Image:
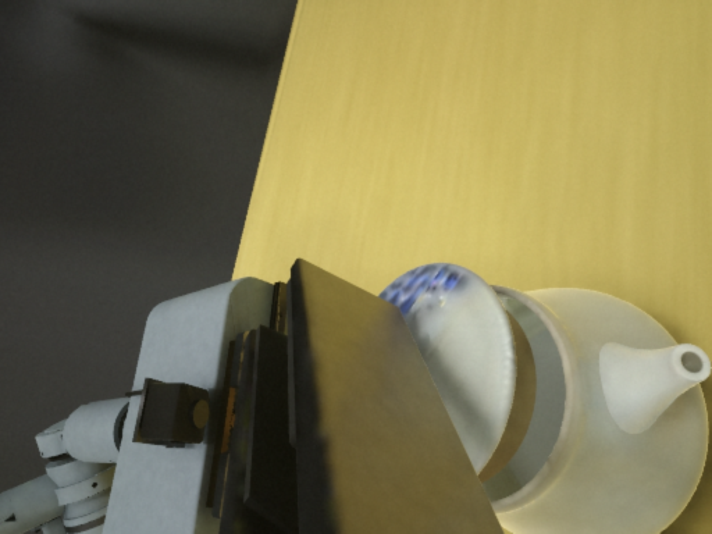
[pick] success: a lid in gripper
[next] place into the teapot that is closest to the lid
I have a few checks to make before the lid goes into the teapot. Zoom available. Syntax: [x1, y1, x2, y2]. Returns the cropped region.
[260, 144, 650, 534]
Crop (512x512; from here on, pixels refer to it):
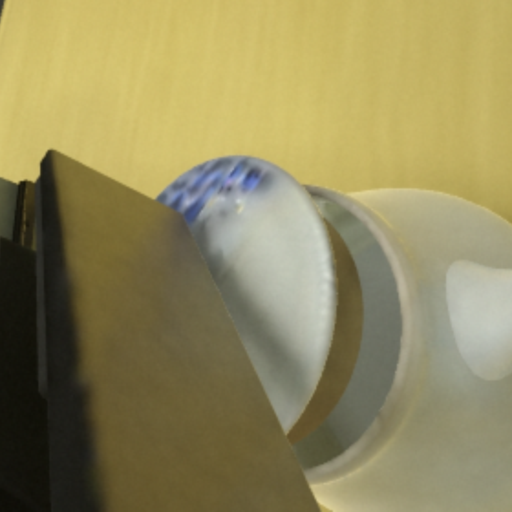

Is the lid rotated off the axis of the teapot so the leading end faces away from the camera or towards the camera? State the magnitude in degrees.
towards, 4°

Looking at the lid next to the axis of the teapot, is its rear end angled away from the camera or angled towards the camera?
away

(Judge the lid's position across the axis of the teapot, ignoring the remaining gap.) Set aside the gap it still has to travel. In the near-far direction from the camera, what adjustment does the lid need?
Move it nearer the camera.

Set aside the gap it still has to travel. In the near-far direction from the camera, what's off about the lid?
It's too far from the camera.

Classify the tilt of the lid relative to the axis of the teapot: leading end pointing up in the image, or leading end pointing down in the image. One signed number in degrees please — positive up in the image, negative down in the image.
-2
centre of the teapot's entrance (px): (272, 323)
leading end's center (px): (257, 320)
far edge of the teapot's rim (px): (179, 301)
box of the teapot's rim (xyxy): [177, 192, 400, 470]
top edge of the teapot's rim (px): (296, 191)
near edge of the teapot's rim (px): (399, 352)
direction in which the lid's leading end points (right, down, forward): [0.78, 0.32, 0.53]
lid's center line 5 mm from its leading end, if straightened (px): (241, 316)
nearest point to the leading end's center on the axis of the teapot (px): (260, 320)
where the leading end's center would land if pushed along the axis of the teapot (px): (268, 322)
